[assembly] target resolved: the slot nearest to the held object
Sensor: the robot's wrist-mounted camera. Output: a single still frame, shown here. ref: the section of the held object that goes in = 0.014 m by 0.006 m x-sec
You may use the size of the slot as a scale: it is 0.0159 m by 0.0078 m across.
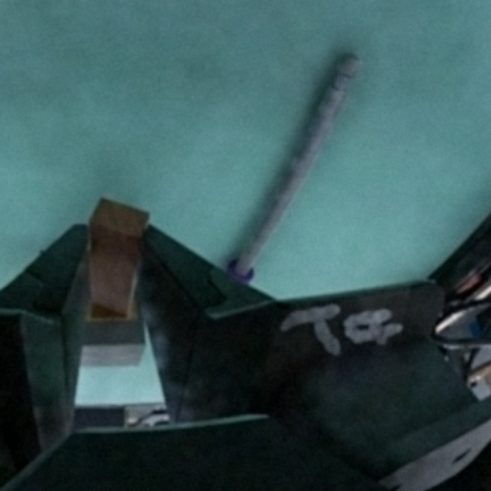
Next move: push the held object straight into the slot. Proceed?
Not yet. Turn the held object 23° counterclockwise, as seen from its rear end. Then push it straight in.
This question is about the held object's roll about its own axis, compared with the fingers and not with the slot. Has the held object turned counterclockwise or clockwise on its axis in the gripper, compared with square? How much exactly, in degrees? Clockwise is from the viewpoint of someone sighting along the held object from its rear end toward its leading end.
23° clockwise
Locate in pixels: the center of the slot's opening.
(110, 308)
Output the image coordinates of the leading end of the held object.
(111, 305)
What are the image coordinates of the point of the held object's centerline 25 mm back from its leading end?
(114, 271)
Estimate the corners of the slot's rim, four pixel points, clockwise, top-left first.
(89, 299), (131, 299), (132, 317), (89, 318)
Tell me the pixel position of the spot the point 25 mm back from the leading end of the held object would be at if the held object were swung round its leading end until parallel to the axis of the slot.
(114, 272)
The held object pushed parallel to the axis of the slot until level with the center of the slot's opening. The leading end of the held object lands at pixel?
(110, 309)
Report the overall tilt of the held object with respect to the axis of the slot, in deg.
0
